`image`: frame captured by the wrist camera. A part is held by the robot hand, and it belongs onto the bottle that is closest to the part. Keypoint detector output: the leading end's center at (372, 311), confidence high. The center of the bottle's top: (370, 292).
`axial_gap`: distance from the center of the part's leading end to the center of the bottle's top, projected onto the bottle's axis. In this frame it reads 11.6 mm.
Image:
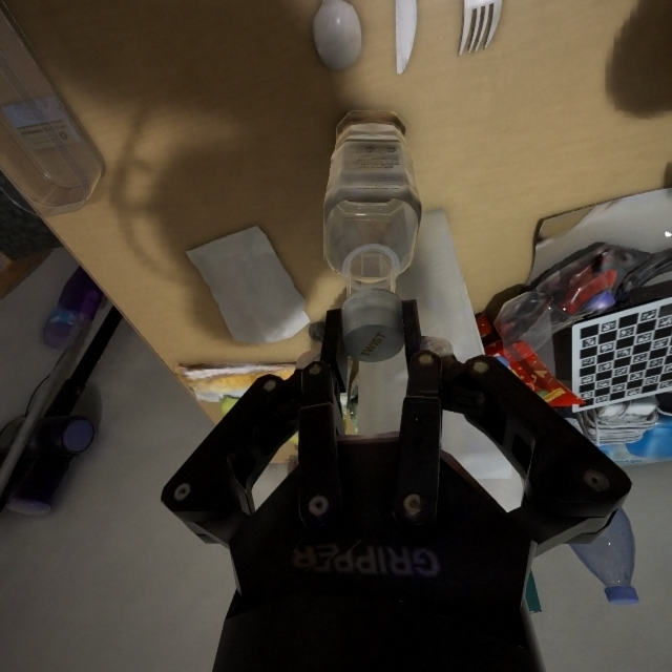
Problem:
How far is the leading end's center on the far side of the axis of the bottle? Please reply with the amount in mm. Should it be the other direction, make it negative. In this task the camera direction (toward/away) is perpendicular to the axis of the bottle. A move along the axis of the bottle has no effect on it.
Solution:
2.4
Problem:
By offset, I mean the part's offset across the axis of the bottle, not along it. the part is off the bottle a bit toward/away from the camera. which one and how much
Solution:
away, 2.4 mm
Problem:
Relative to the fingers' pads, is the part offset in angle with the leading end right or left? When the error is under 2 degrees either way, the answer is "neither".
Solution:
neither
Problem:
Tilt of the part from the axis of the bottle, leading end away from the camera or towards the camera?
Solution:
towards
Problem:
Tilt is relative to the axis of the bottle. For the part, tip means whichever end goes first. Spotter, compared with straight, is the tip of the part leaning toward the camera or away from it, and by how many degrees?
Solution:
Toward the camera, 4.7°
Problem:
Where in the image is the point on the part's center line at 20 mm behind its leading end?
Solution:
(373, 342)
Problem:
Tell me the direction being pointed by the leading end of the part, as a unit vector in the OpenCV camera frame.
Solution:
[0.03, -0.77, 0.64]
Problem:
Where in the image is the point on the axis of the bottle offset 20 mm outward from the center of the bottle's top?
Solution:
(370, 319)
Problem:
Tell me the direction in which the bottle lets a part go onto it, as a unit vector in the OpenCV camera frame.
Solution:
[0.06, -0.71, 0.70]
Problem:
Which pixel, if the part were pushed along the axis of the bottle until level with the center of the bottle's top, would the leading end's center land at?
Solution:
(371, 296)
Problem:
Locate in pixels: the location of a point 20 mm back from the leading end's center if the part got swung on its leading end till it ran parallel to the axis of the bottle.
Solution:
(372, 339)
